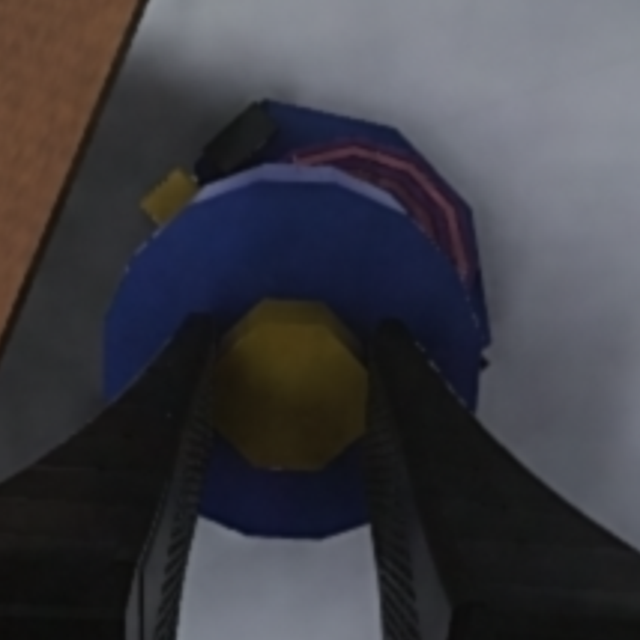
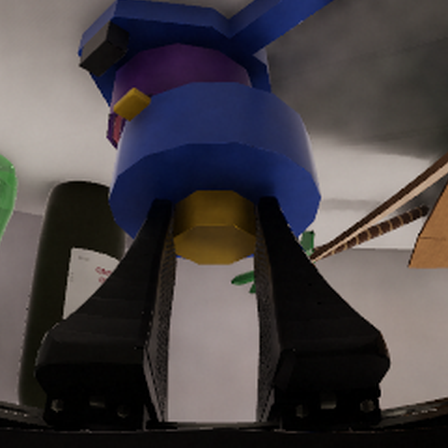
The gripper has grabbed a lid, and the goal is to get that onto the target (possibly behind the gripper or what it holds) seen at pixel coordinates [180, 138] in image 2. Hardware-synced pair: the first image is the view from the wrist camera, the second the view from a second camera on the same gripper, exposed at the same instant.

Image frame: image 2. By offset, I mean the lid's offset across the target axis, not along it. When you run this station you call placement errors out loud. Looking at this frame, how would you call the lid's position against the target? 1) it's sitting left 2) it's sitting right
2
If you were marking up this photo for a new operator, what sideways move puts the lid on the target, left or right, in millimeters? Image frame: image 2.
Left, 13.4 mm
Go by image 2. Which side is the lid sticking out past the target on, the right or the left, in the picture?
right
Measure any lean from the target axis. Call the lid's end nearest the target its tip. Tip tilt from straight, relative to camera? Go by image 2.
9° away from the camera.
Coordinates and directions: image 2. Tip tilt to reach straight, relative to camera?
9° toward the camera.
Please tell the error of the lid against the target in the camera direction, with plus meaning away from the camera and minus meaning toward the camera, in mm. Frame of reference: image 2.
-12.9 mm
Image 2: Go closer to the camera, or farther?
Farther.
